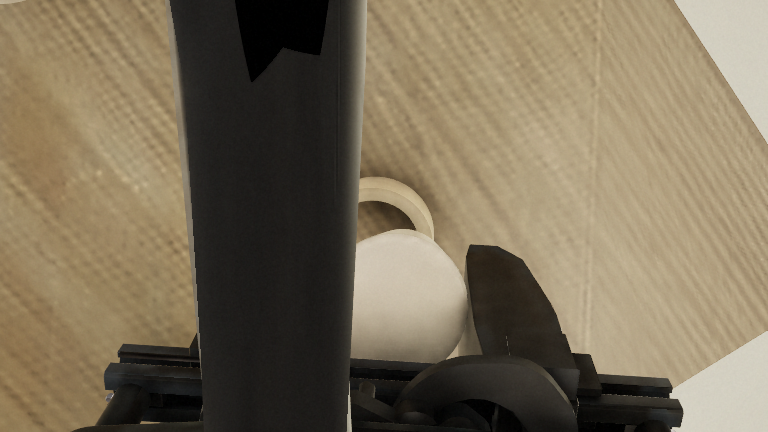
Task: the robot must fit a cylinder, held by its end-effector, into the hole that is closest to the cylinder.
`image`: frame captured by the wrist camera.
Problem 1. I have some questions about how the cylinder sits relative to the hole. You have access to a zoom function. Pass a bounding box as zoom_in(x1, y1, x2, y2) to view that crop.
zoom_in(230, 12, 650, 432)
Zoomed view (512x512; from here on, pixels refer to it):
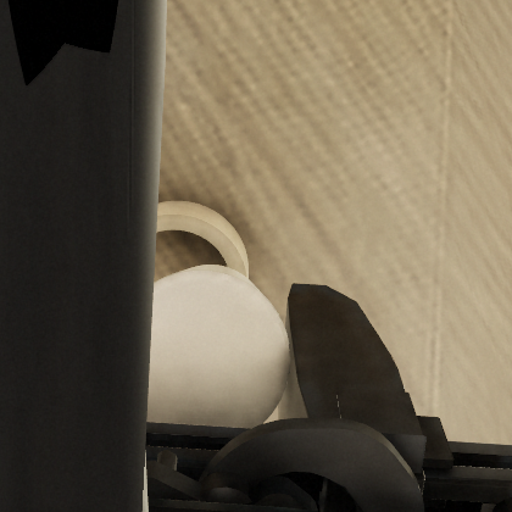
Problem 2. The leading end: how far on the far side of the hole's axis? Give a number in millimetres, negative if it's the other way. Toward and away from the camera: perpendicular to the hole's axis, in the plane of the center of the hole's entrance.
0.4
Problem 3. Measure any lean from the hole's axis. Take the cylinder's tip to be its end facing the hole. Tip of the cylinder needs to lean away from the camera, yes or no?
No
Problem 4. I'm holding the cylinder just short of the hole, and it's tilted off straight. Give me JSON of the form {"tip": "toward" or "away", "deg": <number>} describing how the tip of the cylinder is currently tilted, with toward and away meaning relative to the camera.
{"tip": "away", "deg": 17}
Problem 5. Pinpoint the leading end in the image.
[210, 320]
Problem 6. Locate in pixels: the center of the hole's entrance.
[174, 285]
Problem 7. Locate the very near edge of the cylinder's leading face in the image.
[221, 265]
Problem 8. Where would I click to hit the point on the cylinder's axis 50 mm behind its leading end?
[201, 338]
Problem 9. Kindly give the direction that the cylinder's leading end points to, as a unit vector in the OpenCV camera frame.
[0.06, 0.00, 1.00]
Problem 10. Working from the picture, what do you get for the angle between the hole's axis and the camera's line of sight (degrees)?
20 deg
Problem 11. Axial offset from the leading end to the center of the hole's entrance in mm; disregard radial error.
20.6 mm
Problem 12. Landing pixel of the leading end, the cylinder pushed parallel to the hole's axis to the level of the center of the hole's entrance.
[213, 294]
